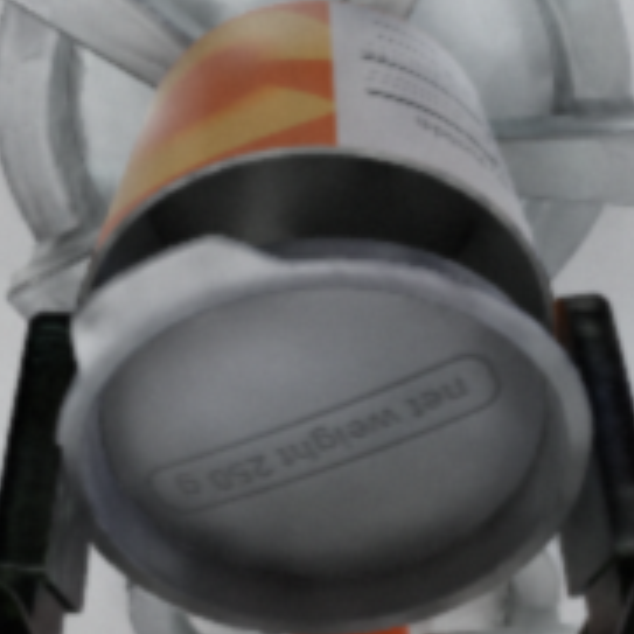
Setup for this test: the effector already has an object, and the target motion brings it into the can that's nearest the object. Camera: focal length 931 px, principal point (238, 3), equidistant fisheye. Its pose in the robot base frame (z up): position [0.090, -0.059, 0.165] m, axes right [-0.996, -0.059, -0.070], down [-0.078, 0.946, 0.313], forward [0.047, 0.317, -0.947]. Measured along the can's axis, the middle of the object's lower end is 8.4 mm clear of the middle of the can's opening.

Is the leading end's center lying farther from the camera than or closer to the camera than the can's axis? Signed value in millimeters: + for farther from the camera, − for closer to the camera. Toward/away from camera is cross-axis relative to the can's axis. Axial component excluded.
6.2
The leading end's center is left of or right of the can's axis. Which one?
Right
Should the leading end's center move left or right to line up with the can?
Left
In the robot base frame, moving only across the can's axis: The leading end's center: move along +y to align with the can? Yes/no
No
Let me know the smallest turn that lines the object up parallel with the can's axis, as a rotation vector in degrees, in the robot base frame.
[-2, 0, 0]
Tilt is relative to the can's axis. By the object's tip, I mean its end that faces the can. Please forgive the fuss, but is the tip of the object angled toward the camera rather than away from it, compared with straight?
No
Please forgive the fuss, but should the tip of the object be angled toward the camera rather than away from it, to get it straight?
Yes
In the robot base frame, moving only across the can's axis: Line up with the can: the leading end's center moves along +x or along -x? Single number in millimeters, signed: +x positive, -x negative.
1.8
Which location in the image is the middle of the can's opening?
(315, 358)
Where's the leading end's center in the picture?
(323, 434)
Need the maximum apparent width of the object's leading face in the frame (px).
465
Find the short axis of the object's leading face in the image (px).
338
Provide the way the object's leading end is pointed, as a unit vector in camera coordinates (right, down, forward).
[0.06, -0.27, 0.96]
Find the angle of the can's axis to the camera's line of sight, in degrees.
40.1
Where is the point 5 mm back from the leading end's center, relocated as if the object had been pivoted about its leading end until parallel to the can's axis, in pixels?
(323, 462)
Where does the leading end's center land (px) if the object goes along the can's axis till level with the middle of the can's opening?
(323, 392)
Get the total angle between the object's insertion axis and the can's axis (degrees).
2.4
